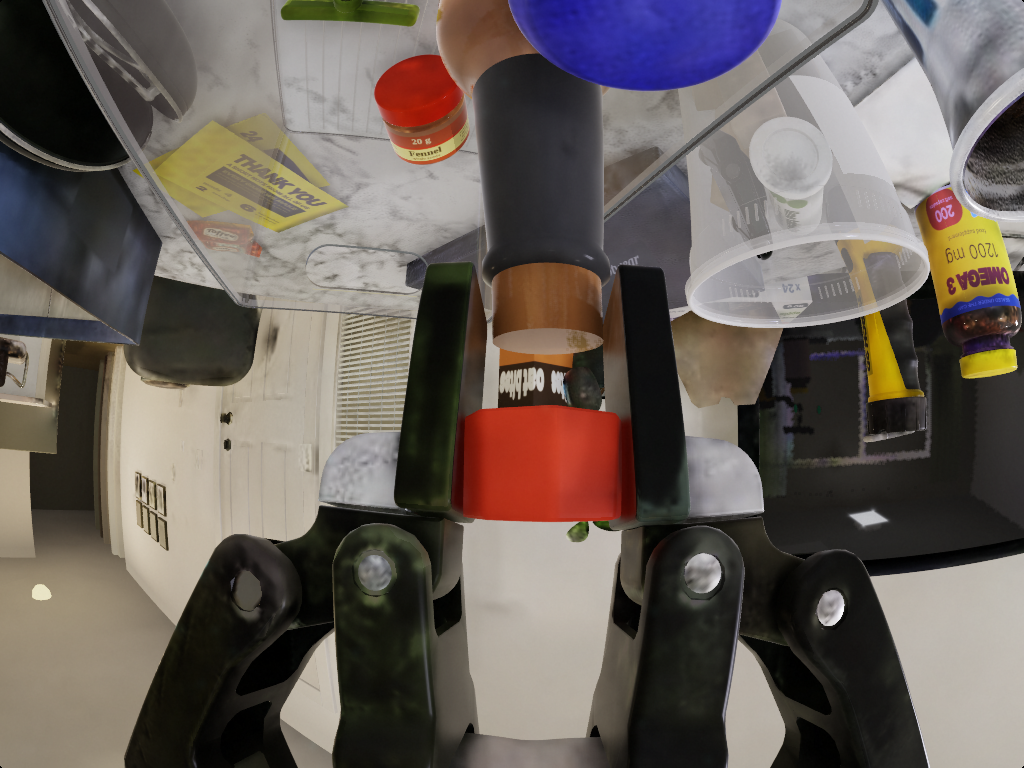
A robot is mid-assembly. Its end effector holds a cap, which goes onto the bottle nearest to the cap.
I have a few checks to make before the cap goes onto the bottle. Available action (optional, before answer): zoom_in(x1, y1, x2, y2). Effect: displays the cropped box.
zoom_in(310, 160, 700, 550)
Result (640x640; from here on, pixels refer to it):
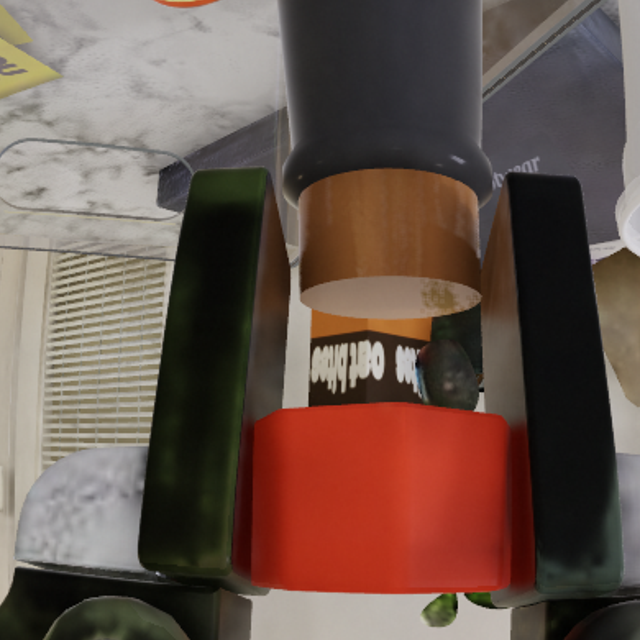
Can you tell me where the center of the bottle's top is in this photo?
(390, 300)
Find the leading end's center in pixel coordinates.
(381, 432)
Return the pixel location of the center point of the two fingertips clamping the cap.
(384, 224)
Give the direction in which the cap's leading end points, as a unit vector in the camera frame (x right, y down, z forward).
[0.02, -0.96, 0.27]
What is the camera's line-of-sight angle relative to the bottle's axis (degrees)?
76.5
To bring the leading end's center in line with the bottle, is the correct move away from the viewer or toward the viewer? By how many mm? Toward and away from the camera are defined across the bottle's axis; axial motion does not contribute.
13.1 mm away
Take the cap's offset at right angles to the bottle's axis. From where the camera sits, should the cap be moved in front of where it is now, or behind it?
behind
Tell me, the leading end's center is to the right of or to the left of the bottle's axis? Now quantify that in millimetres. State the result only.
0.9 mm left
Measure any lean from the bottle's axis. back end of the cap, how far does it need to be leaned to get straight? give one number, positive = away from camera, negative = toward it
+7.4°
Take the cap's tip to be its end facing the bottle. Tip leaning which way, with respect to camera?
Away from the camera.
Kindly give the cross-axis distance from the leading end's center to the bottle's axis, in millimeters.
13.1
